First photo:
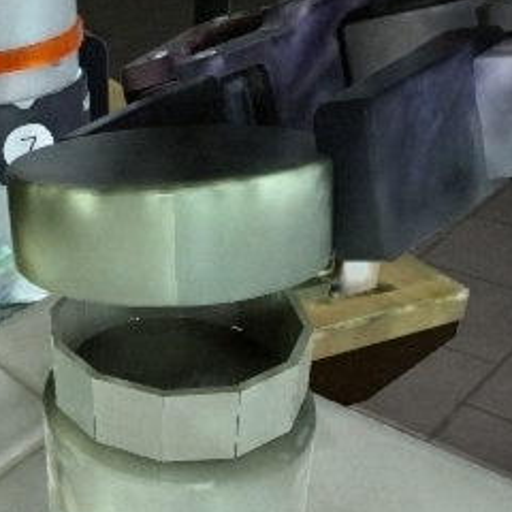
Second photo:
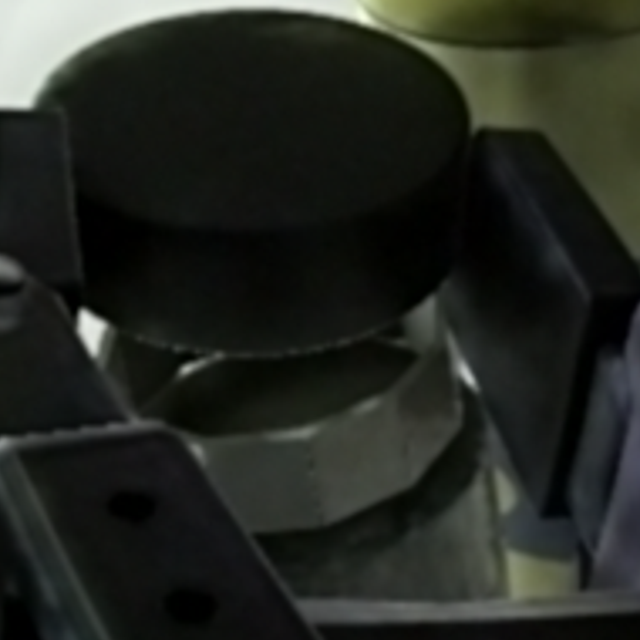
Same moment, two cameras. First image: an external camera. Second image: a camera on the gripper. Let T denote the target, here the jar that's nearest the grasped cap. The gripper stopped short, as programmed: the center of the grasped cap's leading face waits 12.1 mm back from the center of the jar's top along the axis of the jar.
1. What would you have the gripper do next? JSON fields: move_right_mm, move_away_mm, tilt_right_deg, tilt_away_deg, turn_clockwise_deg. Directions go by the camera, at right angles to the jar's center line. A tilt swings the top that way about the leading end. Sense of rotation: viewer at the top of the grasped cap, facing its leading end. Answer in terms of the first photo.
{"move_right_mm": 1.5, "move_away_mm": 1.8, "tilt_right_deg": 3, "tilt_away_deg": -11, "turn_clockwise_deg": 0}
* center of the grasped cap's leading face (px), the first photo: x=166, y=252
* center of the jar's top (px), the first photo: x=175, y=317
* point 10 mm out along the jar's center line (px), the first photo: x=176, y=259
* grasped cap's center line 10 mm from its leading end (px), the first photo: x=164, y=183
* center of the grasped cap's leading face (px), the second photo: x=248, y=226
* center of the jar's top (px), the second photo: x=270, y=335
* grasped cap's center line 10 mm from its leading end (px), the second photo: x=247, y=144
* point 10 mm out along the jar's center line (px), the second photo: x=254, y=254
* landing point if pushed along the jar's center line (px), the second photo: x=268, y=324
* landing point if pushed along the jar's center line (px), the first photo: x=165, y=323
